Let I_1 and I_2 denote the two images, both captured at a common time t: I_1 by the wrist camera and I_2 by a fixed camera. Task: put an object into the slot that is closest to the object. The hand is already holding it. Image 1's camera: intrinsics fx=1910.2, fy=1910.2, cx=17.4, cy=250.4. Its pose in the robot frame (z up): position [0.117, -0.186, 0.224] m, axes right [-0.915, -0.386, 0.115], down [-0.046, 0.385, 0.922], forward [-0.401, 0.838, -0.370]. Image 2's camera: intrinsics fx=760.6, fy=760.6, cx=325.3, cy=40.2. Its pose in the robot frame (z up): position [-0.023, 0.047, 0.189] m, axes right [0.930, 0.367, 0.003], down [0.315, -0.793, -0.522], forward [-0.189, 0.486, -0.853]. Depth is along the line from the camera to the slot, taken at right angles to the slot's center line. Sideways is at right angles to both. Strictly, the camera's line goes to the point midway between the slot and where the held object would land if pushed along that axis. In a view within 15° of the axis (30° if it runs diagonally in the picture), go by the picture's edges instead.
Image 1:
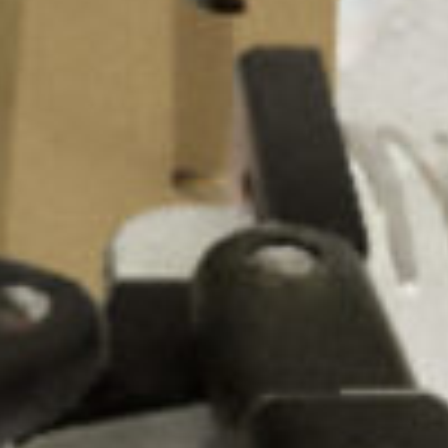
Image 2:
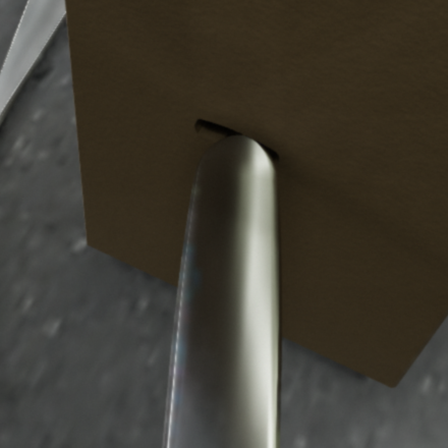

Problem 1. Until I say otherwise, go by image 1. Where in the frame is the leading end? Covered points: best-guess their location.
[202, 196]
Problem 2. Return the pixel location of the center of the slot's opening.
[204, 186]
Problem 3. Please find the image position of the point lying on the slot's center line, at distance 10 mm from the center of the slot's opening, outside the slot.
[232, 176]
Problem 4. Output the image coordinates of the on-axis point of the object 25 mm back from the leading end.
[220, 191]
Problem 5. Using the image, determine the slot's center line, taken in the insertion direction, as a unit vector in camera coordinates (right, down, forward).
[-0.40, 0.14, 0.90]
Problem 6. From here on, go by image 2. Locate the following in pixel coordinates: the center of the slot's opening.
[237, 142]
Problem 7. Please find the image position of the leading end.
[239, 140]
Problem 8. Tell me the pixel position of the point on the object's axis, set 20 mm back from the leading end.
[232, 262]
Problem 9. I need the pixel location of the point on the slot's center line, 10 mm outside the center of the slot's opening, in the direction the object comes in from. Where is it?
[203, 197]
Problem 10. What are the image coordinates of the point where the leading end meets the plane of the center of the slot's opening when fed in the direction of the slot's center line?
[243, 134]
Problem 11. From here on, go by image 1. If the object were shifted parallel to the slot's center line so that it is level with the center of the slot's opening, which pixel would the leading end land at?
[199, 197]
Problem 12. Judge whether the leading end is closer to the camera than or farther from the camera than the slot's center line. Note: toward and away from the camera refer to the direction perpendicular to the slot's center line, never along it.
closer
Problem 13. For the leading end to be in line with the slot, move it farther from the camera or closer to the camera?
farther
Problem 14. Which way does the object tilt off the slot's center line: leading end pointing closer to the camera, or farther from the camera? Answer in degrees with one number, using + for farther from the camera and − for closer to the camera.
24.3
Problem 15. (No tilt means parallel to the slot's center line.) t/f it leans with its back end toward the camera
true
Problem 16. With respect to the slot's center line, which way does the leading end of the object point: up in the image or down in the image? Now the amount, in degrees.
0.0°
